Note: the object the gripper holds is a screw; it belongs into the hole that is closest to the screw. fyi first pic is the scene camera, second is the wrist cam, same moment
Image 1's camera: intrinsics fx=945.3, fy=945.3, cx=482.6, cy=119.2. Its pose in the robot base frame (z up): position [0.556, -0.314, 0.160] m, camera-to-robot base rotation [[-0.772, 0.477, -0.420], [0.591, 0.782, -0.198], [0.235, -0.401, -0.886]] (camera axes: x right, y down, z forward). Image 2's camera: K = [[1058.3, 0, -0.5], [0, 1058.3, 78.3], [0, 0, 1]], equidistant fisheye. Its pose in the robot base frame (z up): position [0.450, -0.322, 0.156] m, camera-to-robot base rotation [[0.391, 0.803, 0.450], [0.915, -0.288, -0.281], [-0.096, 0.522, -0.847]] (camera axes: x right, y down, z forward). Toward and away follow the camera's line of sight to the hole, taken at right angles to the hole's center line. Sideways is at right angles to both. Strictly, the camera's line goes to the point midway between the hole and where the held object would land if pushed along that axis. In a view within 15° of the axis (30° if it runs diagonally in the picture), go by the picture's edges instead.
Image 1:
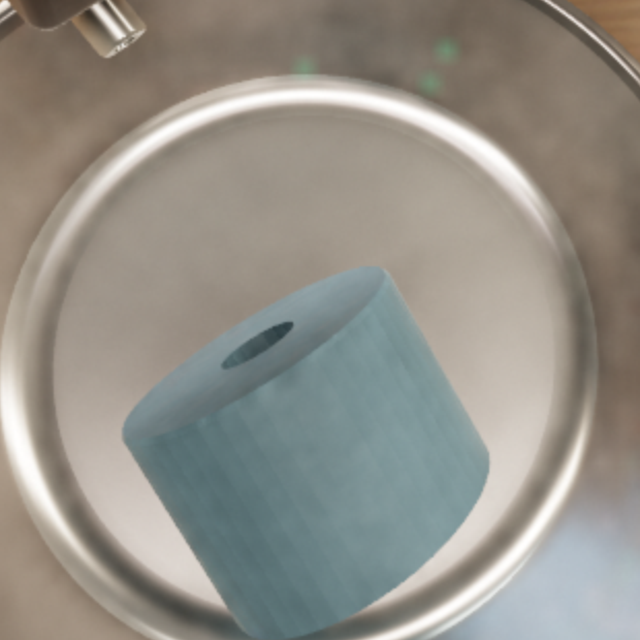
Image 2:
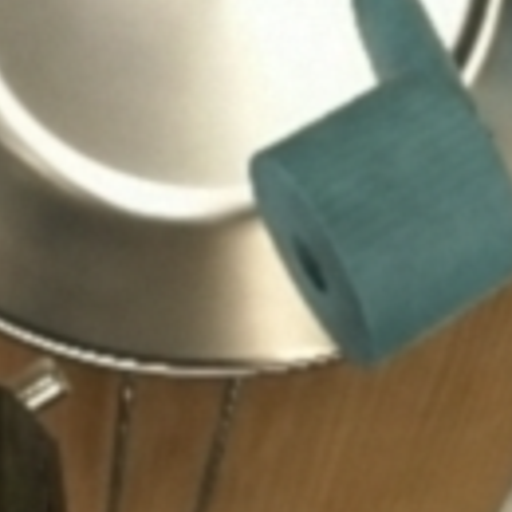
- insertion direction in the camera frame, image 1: [0.47, 0.87, 0.14]
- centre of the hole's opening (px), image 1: (257, 344)
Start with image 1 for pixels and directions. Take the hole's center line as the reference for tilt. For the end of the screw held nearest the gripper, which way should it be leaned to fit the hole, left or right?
right
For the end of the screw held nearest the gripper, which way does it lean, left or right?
left
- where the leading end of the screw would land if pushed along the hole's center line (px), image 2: (302, 242)
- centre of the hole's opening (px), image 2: (308, 263)
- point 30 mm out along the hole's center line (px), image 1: (114, 102)
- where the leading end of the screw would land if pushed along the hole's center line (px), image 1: (289, 324)
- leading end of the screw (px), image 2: (57, 374)
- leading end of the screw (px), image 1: (125, 43)
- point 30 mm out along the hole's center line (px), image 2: (103, 375)
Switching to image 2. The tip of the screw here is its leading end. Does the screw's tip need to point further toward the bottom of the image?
Yes
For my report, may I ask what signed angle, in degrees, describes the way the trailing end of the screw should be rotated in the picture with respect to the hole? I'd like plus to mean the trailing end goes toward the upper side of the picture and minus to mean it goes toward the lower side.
+5°
